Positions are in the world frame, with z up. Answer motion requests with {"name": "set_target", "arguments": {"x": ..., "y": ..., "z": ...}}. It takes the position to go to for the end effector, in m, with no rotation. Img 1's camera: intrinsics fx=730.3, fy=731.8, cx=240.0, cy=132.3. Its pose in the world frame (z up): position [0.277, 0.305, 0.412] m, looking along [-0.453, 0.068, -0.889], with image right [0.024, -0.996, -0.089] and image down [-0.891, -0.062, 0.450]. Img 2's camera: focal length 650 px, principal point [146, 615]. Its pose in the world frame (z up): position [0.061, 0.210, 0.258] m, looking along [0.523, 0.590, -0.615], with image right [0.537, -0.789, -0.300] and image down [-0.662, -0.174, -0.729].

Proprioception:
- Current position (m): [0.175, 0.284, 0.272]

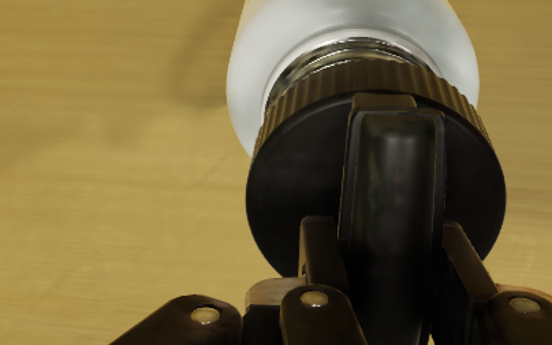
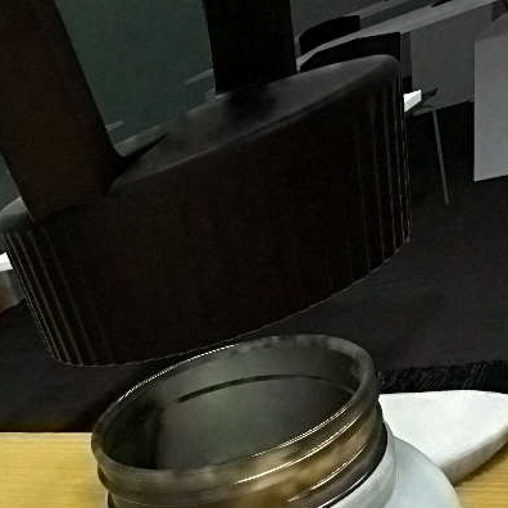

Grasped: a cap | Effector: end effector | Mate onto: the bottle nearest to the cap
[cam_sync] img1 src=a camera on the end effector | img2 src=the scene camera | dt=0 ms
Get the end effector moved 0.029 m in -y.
{"name": "set_target", "arguments": {"x": 0.175, "y": 0.255, "z": 0.272}}

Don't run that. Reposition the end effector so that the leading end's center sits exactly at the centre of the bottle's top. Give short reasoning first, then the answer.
Now at [0.175, 0.284, 0.272]
Move by [-0.003, 0.002, -0.020]
x: 0.175 - 0.003 = 0.172
y: 0.284 + 0.002 = 0.286
z: 0.272 - 0.020 = 0.252
Answer: {"name": "set_target", "arguments": {"x": 0.172, "y": 0.286, "z": 0.252}}
